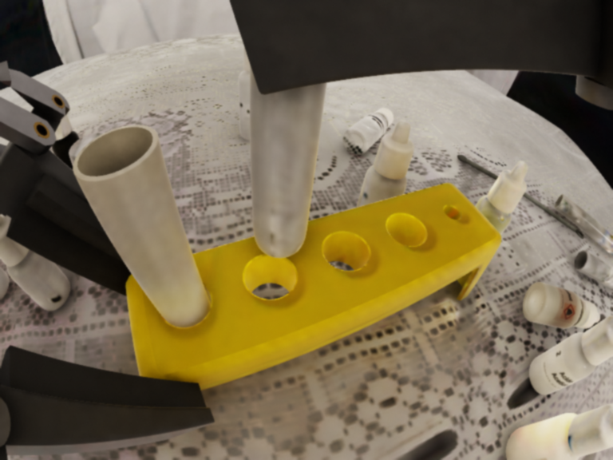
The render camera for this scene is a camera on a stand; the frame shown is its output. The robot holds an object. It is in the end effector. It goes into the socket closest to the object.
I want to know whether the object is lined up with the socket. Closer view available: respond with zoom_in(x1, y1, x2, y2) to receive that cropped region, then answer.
zoom_in(90, 60, 400, 370)
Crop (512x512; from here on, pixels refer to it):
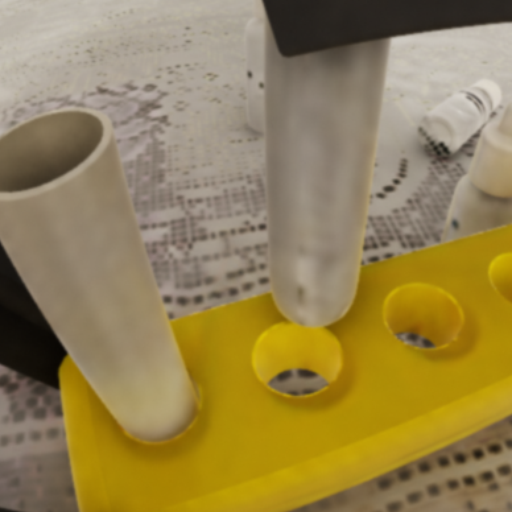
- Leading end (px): [312, 305]
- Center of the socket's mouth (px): [297, 356]
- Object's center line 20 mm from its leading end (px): [316, 220]
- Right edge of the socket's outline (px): [341, 357]
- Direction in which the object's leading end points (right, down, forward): [-0.09, 0.72, 0.68]
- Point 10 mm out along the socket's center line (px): [297, 324]
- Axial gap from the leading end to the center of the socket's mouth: 4.2 mm
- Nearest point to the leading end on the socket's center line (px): [297, 344]
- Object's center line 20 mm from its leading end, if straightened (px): [315, 228]
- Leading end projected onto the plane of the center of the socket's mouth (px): [312, 319]
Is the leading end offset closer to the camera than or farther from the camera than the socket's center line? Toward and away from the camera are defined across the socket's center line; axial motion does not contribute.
Farther
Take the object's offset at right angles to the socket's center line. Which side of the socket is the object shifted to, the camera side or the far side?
The far side, 8.7 mm.
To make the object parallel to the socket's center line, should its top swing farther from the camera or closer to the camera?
Closer
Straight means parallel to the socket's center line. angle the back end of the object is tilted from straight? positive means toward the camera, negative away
-5°
